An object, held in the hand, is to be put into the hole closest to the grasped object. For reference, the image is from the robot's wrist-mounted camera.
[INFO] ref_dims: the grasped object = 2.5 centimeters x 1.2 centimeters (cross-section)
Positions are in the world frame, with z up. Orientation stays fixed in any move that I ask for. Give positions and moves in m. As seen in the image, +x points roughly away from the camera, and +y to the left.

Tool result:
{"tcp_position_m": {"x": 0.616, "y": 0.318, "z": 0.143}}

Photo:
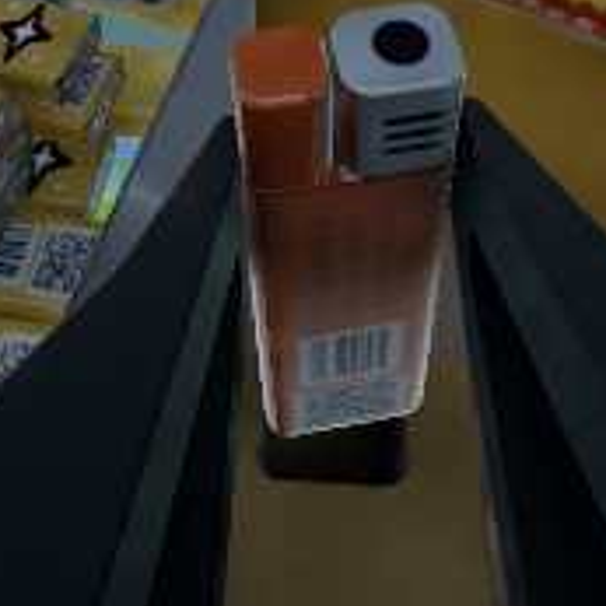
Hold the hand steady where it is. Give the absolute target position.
{"x": 0.616, "y": 0.318, "z": 0.143}
